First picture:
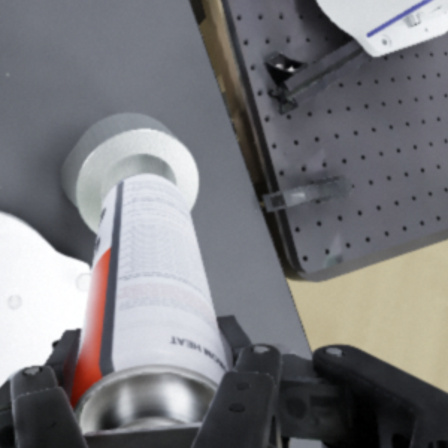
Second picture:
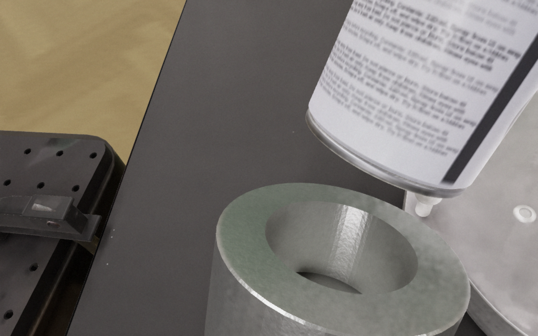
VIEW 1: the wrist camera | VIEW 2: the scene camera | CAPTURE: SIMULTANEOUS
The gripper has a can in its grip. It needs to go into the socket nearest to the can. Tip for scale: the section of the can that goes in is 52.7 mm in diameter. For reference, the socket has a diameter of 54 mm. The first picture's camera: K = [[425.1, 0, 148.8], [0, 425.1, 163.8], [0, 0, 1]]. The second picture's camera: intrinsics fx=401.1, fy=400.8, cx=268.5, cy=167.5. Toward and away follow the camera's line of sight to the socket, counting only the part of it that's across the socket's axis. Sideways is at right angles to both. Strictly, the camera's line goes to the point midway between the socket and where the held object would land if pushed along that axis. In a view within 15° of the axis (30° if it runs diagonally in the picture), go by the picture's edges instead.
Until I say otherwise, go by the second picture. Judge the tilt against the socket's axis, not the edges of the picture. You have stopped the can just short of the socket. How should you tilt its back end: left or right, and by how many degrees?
Left, 12°
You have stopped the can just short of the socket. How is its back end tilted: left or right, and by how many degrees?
Right, 12°
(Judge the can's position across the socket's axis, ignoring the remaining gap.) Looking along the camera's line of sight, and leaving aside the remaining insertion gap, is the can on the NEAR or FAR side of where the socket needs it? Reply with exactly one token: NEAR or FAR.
NEAR
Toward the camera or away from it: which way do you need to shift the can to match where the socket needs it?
Away
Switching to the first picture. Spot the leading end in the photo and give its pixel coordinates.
(145, 211)
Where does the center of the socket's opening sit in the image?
(139, 190)
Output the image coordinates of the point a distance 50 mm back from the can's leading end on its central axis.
(146, 259)
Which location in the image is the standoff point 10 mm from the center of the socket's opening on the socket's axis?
(142, 196)
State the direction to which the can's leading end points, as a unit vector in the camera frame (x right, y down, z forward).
[-0.03, -0.37, 0.93]
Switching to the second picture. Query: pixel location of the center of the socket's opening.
(340, 239)
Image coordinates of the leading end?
(382, 148)
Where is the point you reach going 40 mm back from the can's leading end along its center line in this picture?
(453, 20)
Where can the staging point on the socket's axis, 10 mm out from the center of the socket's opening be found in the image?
(346, 216)
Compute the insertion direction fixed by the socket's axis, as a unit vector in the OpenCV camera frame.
[-0.15, 0.90, 0.41]
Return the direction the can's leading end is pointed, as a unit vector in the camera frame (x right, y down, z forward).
[-0.35, 0.83, 0.43]
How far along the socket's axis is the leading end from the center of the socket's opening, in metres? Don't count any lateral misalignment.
0.0374 m
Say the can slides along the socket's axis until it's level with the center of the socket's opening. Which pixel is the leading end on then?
(353, 247)
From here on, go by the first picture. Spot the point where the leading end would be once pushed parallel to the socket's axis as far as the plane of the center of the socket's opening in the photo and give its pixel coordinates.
(132, 187)
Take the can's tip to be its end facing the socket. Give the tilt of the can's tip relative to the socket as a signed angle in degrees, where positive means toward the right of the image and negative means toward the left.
+11°
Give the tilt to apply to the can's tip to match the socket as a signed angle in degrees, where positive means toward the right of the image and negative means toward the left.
-11°
